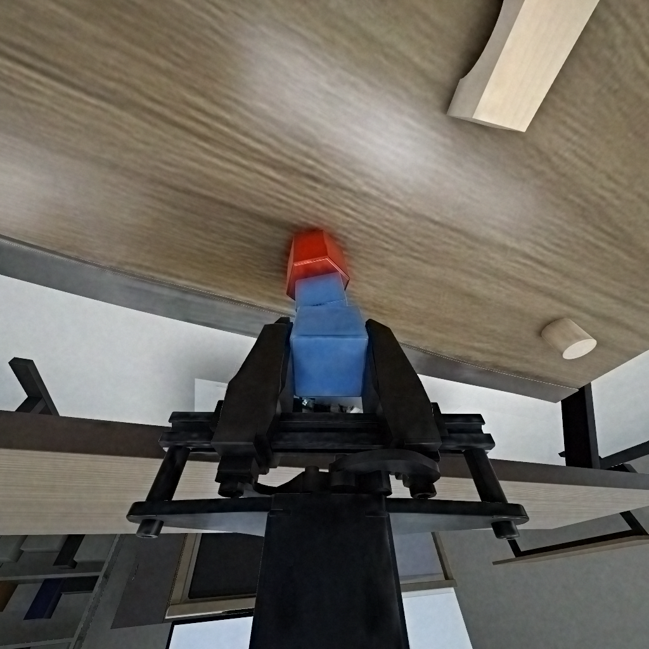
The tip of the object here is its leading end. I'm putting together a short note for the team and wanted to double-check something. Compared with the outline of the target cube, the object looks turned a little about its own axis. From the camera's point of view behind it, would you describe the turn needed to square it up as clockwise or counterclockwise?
Counterclockwise

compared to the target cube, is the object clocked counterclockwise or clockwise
clockwise

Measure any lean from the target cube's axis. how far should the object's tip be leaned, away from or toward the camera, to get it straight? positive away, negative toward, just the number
-16°

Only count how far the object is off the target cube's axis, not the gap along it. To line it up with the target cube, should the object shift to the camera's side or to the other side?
the other side

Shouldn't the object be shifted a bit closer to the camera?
No

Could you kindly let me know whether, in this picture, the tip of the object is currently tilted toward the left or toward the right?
The tip is tilted toward the right.

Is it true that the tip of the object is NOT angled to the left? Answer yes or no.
yes

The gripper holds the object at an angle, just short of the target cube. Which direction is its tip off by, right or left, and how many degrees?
Right, 3 degrees
